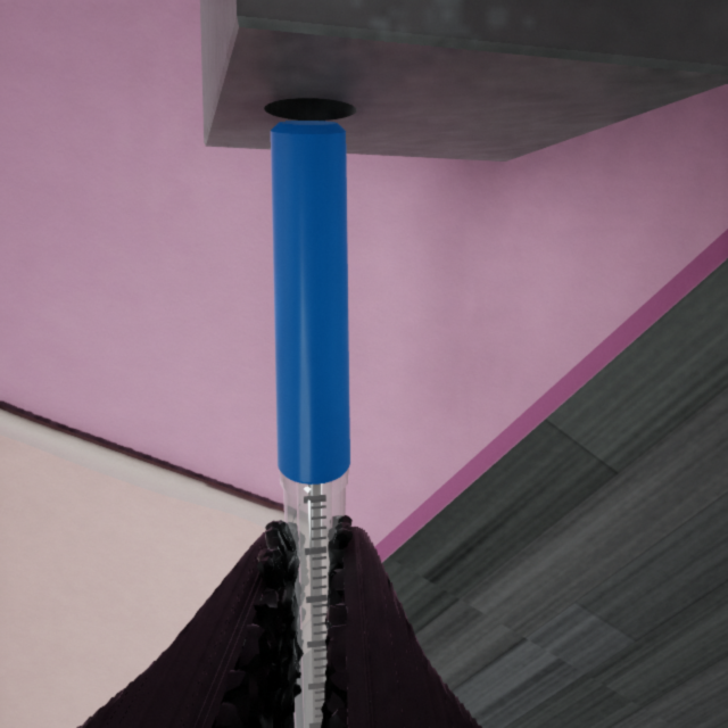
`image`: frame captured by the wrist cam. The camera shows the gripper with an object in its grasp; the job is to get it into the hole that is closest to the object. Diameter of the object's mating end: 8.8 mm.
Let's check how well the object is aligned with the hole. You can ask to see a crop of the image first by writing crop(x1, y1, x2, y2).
crop(160, 40, 550, 430)
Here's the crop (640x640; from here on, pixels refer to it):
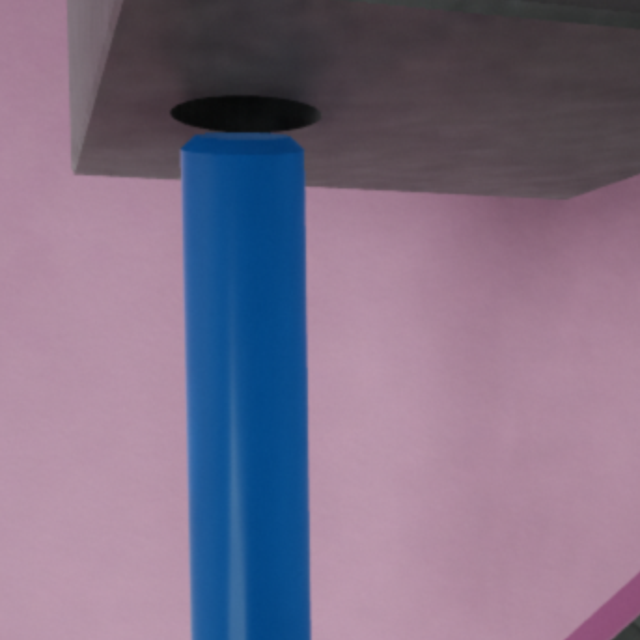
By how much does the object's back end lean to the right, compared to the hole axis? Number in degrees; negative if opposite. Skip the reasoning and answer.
0.4
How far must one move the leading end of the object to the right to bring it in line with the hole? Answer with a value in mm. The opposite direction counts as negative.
0.3
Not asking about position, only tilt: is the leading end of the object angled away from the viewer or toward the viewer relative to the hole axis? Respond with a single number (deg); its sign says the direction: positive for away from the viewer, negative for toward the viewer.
-16.5
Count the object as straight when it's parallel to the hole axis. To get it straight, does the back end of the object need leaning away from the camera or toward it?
Toward the camera
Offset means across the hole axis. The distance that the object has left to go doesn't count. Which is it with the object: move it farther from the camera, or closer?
Move it farther from the camera, 1.6 mm.
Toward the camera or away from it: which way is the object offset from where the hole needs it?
Toward
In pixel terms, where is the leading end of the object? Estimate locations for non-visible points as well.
(242, 135)
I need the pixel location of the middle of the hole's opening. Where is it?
(246, 115)
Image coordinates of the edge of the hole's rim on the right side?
(322, 116)
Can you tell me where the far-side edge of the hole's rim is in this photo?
(246, 132)
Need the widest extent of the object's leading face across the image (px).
125
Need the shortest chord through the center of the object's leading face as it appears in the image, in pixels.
10
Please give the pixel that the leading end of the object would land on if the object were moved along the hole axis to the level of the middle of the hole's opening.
(242, 108)
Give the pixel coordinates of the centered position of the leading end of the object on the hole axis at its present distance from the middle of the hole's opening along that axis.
(246, 141)
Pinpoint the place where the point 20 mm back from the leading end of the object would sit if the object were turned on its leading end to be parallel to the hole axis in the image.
(245, 455)
